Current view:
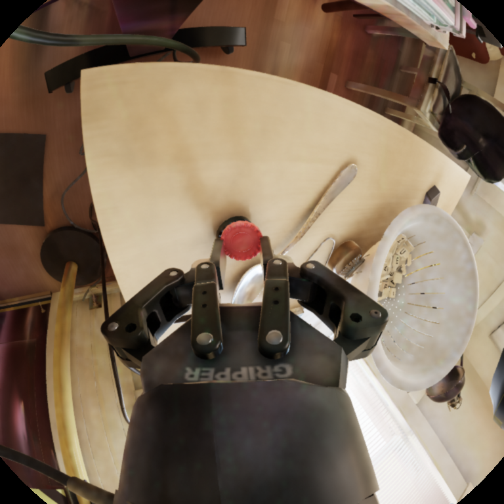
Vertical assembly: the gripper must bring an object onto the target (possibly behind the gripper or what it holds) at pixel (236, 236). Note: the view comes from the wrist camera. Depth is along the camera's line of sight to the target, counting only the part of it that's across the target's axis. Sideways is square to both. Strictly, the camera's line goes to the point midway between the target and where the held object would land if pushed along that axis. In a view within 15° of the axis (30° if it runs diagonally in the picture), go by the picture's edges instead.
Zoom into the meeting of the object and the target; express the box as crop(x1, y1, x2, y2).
crop(190, 160, 290, 260)
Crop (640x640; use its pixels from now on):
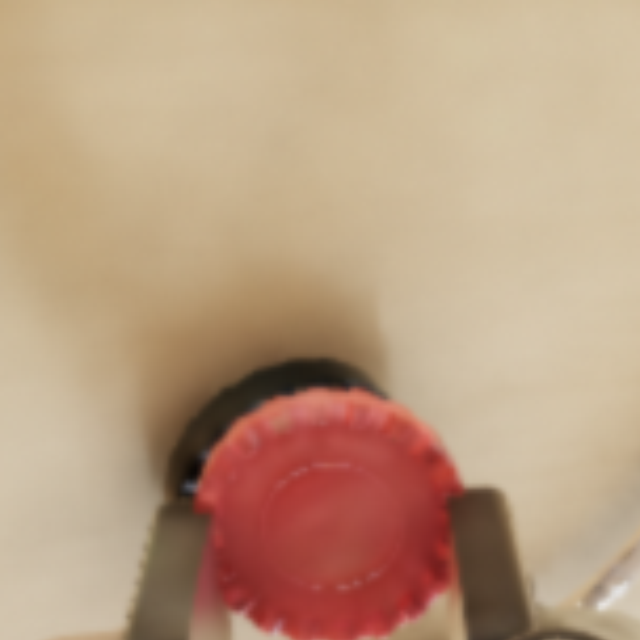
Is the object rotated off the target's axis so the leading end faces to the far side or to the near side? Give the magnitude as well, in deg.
24 degrees to the far side
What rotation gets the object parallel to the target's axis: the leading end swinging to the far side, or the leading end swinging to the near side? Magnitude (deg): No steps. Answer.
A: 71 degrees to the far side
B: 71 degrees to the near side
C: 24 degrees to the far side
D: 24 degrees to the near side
D
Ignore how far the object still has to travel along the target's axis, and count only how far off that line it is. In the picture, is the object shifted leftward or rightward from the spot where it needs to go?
It's shifted rightward.
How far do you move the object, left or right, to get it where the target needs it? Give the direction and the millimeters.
2 mm left
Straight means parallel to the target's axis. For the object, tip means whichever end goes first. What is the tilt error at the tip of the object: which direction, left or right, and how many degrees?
Right, 14°
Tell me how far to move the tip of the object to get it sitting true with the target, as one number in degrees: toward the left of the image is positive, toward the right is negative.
14°
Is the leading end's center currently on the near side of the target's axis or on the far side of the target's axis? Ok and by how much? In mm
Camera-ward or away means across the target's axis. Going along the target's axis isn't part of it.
3 mm to the near side
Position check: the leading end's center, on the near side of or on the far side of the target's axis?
near side
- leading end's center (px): (330, 510)
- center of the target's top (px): (298, 488)
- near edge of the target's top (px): (244, 407)
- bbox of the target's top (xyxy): [176, 381, 413, 585]
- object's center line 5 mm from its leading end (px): (331, 530)
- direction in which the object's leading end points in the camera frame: [-0.06, -0.50, 0.87]
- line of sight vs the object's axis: 27 degrees
